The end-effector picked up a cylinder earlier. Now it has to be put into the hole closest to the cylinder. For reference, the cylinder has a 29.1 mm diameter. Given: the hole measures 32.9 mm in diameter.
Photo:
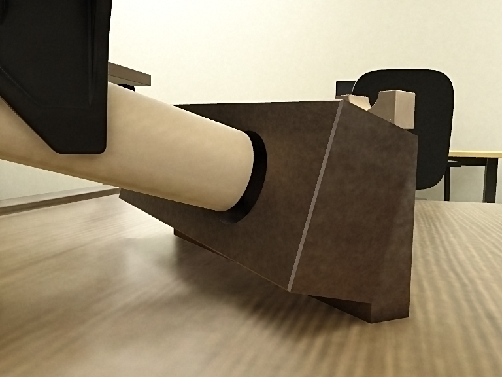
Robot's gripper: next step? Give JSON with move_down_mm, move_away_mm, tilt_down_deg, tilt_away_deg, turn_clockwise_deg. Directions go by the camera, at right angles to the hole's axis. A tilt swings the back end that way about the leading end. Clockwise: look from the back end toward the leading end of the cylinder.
{"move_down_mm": 1.1, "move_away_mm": -5.0, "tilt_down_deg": 0, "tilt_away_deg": 0, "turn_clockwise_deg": 0}
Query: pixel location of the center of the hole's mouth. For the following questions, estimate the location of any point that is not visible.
(236, 176)
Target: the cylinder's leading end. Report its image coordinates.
(228, 170)
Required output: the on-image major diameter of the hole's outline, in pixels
96
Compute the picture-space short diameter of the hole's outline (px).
51
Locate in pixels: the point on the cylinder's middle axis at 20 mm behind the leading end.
(178, 155)
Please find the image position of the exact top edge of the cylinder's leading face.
(240, 131)
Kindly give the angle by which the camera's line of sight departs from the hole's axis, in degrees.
58.2
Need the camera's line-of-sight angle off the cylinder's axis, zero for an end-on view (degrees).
59.1
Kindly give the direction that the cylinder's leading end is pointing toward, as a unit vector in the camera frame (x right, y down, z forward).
[0.79, 0.23, 0.56]
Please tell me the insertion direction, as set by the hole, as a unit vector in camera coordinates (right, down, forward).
[0.80, 0.23, 0.56]
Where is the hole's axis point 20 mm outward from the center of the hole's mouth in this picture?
(185, 161)
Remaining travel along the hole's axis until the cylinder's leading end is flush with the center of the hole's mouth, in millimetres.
0.9 mm
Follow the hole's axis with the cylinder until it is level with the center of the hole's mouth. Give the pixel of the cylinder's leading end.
(230, 171)
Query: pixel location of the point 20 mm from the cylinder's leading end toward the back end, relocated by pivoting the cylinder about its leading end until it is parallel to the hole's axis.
(177, 155)
